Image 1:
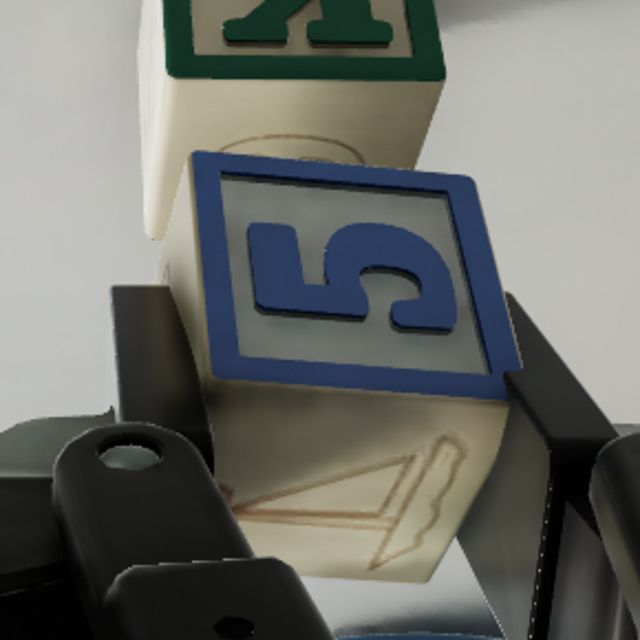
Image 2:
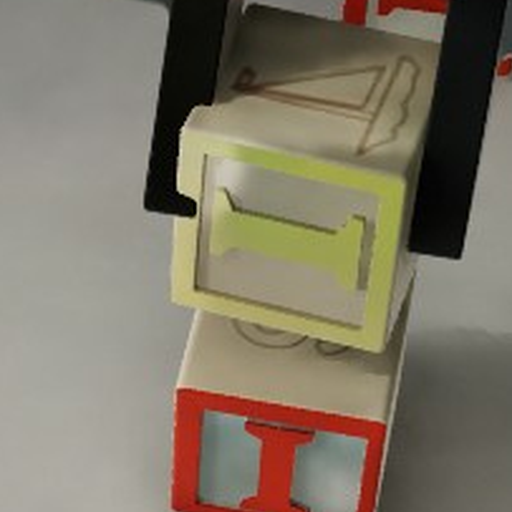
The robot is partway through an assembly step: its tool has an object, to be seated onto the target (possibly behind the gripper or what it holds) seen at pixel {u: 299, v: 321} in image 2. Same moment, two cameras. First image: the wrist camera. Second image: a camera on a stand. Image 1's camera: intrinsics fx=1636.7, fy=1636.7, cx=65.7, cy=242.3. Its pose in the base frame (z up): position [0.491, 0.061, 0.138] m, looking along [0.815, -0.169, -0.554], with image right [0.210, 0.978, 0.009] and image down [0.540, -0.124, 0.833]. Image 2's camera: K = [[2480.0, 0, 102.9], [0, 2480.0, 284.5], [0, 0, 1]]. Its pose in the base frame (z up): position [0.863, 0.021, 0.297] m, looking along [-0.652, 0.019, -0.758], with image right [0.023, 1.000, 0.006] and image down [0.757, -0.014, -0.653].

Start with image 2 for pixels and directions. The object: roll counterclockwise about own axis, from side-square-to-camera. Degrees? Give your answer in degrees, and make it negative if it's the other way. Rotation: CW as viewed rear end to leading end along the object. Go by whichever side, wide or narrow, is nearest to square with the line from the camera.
-11
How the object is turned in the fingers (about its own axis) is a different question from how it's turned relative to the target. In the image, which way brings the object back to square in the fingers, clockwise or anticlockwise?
anticlockwise
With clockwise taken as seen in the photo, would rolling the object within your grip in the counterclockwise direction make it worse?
No
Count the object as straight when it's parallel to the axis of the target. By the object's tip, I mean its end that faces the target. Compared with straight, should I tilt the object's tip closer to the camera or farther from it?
Farther from the camera.
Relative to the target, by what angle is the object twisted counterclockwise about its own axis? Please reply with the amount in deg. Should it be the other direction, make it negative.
-6
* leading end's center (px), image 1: [296, 262]
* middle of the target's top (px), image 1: [287, 166]
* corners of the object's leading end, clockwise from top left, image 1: [186, 145], [476, 172], [390, 362], [134, 342]
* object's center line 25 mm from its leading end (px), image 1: [323, 455]
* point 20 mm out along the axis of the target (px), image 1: [303, 321]
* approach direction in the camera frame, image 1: [-0.01, -0.83, 0.55]
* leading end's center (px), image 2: [304, 260]
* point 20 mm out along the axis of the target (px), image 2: [309, 226]
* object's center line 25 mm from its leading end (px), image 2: [321, 112]
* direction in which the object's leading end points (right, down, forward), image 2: [-0.04, 0.76, 0.65]
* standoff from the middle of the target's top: 12.8 mm
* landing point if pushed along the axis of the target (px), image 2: [298, 320]
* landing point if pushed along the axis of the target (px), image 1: [286, 165]
